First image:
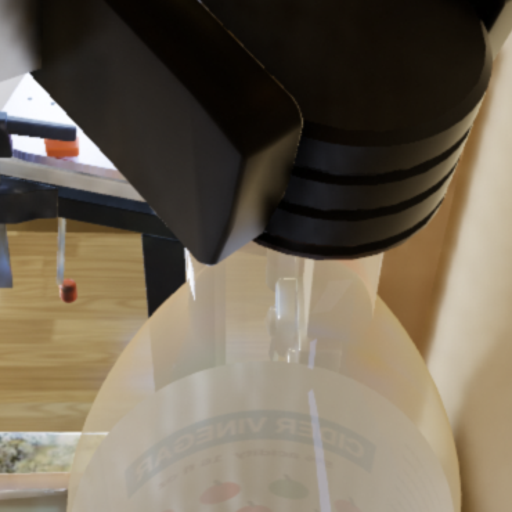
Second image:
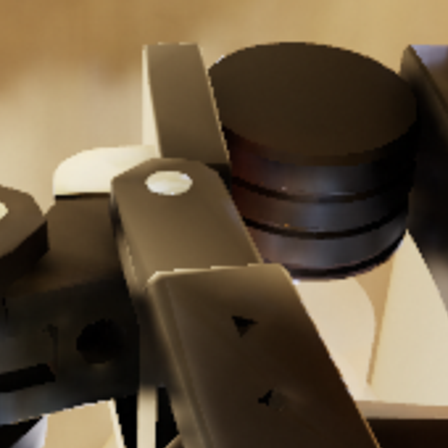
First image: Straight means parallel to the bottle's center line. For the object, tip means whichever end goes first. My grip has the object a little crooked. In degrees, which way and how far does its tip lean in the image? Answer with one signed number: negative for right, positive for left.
4.9°
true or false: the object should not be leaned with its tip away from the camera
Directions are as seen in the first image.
true
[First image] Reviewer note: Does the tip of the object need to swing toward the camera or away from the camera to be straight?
The tip needs to swing 6.4° toward the camera.
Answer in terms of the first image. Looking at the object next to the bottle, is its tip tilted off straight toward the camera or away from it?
Its tip is tilted off away from the camera.
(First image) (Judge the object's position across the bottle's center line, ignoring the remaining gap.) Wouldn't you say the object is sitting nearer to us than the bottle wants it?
Yes
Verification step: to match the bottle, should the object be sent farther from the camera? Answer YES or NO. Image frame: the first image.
YES
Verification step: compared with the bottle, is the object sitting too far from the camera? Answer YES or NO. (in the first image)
NO
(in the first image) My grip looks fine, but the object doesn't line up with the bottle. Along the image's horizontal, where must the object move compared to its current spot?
To the left of it.
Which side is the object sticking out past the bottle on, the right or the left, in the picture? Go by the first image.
right
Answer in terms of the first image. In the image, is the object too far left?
No
